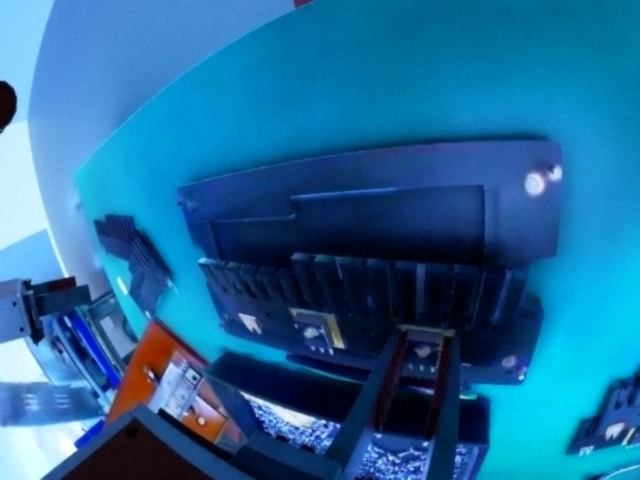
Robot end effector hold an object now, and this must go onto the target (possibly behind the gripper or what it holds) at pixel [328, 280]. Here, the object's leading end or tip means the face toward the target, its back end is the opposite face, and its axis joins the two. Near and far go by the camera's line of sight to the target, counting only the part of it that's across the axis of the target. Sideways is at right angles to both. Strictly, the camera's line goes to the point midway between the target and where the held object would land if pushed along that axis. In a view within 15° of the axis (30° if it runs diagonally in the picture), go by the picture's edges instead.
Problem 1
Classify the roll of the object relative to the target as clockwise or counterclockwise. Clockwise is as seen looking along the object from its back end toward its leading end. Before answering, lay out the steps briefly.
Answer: Across its leading end, its midline runs from [218, 286] to [506, 325]
Matched to the target, that would run from [221, 292] to [509, 317]
So it's rolled about 4° clockwise
=> Clockwise
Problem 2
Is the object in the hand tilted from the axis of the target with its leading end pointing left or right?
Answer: Left
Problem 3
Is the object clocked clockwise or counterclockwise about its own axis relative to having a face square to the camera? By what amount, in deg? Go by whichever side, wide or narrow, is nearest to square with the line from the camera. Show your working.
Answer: Across its leading end, its midline runs from [218, 286] to [506, 325]
Square to the camera, that would run from [201, 242] to [474, 364]
So it's rolled about 26° counterclockwise
=> Counterclockwise, 26°
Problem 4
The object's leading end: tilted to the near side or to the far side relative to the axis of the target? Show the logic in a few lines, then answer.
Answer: If it were straight, the object would be seen about 44° from end-on
It's seen about 55° from end-on
Its back end leans 55 - 44 = 11° to the far side, so its leading end points to the near side
=> Near side
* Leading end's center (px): [336, 308]
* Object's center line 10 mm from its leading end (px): [328, 325]
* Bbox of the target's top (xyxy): [176, 140, 561, 386]
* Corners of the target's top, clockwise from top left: [176, 187], [561, 140], [522, 386], [225, 333]
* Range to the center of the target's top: 14.4 cm
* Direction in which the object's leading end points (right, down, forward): [0.38, -0.59, 0.71]
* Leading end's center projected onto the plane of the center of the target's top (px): [347, 293]
